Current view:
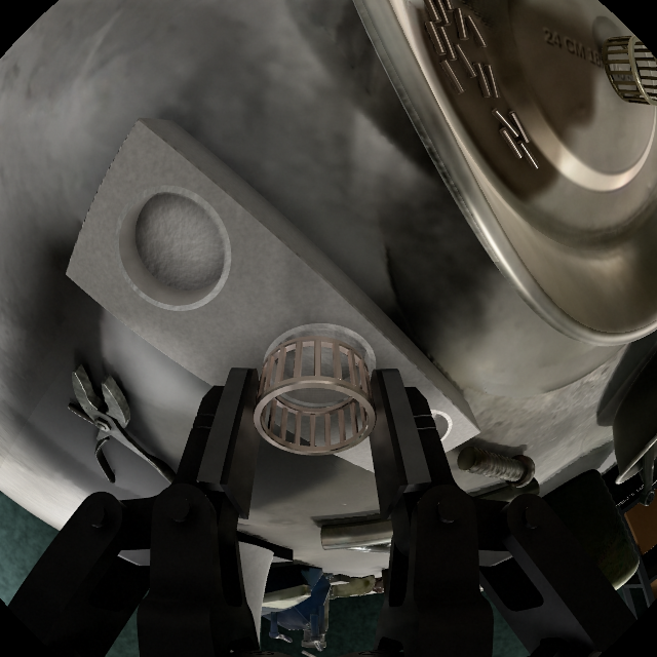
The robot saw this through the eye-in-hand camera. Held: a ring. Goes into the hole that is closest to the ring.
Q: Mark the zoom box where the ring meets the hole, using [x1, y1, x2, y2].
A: [200, 190, 470, 460]
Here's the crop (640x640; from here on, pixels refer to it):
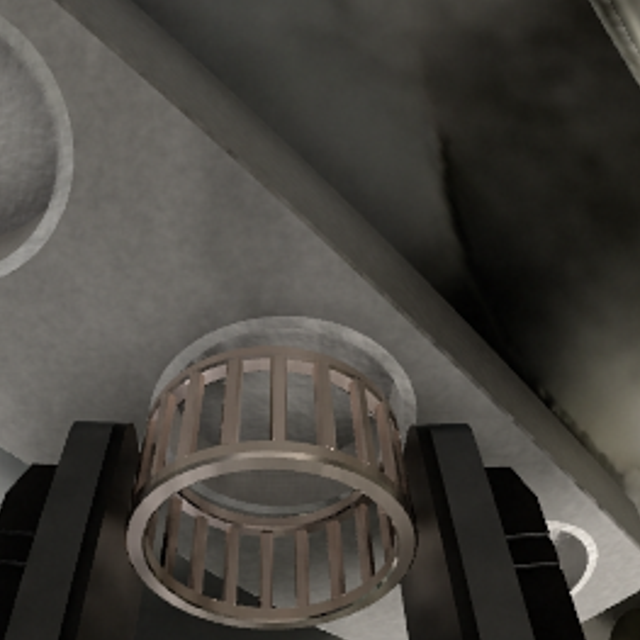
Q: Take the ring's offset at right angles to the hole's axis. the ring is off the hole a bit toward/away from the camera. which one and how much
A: toward, 10.5 mm
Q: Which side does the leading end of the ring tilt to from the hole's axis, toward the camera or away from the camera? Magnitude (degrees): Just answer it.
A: 0°
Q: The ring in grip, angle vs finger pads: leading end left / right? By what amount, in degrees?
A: 0°
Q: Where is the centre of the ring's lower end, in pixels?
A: (271, 446)
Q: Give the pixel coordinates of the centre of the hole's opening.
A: (283, 427)
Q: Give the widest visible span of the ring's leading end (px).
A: 253 px
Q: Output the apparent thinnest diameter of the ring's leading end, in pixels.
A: 181 px
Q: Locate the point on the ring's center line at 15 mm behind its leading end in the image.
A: (271, 536)
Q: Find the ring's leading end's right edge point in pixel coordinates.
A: (398, 444)
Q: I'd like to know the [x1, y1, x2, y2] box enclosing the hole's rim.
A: [163, 328, 403, 506]
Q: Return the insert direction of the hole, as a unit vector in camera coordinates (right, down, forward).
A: [-0.04, -0.57, 0.82]
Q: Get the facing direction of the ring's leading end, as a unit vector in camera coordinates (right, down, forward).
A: [-0.03, -0.57, 0.82]
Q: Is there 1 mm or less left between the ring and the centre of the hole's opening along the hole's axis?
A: no
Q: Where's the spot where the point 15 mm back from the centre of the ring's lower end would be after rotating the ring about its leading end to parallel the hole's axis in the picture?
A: (273, 536)
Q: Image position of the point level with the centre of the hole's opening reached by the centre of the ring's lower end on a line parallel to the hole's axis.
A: (271, 376)
